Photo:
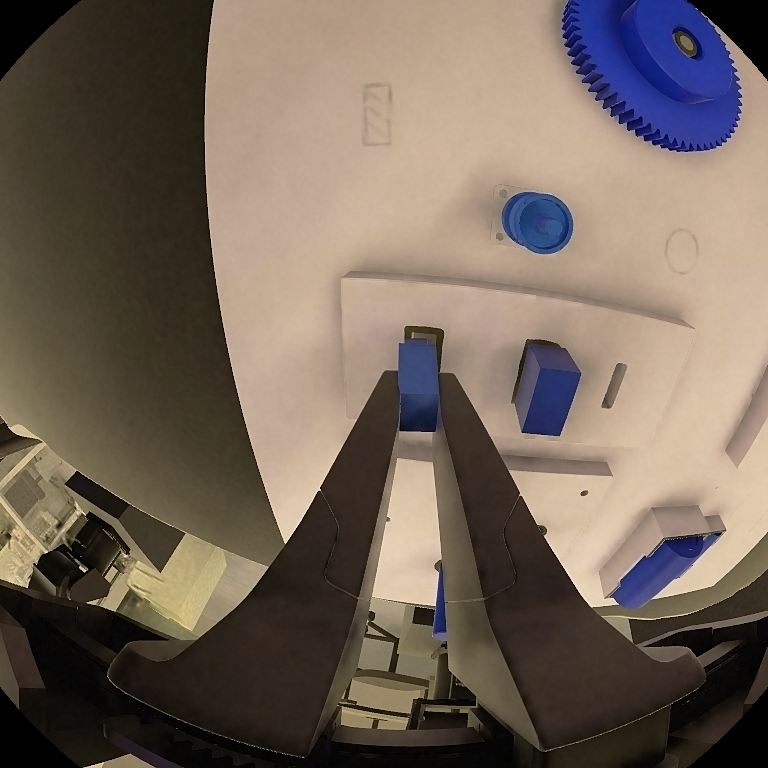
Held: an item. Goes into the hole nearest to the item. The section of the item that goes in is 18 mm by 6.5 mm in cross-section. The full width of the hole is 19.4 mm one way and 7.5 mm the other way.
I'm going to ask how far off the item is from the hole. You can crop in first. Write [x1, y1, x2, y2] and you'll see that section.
[340, 300, 500, 460]
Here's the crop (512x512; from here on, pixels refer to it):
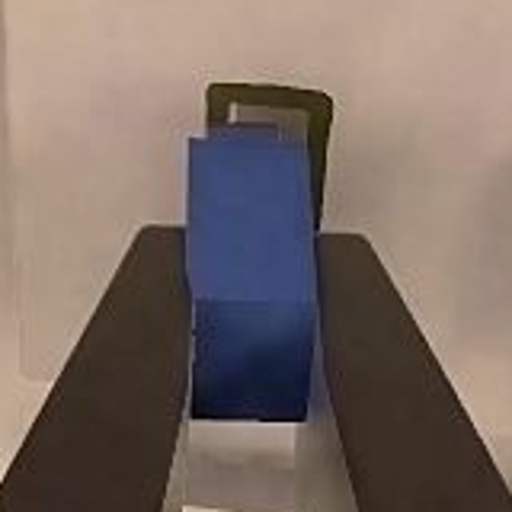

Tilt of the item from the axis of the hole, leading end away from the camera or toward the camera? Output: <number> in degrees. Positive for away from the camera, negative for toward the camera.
+7

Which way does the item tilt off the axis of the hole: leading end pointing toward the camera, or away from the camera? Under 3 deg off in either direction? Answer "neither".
away

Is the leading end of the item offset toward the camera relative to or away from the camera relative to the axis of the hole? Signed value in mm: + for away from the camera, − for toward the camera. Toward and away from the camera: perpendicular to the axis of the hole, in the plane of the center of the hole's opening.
-0.2

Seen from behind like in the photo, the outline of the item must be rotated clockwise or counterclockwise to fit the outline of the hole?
clockwise

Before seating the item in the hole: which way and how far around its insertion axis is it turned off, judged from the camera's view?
counterclockwise 3°

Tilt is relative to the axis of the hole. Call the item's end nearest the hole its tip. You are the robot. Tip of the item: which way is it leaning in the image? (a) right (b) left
b

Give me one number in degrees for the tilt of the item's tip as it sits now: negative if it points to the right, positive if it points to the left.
+6°
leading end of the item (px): x=239, y=216
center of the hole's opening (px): x=262, y=201
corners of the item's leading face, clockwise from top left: x=205, y=121, x=277, y=122, x=270, y=305, x=203, y=304
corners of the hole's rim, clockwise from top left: x=228, y=102, x=310, y=110, x=292, y=292, x=217, y=283
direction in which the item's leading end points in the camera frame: [0.05, -0.42, 0.90]
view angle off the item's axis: 22 deg
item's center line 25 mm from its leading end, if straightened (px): x=203, y=380
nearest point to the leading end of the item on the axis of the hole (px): x=258, y=222
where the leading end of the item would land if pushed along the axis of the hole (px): x=244, y=195
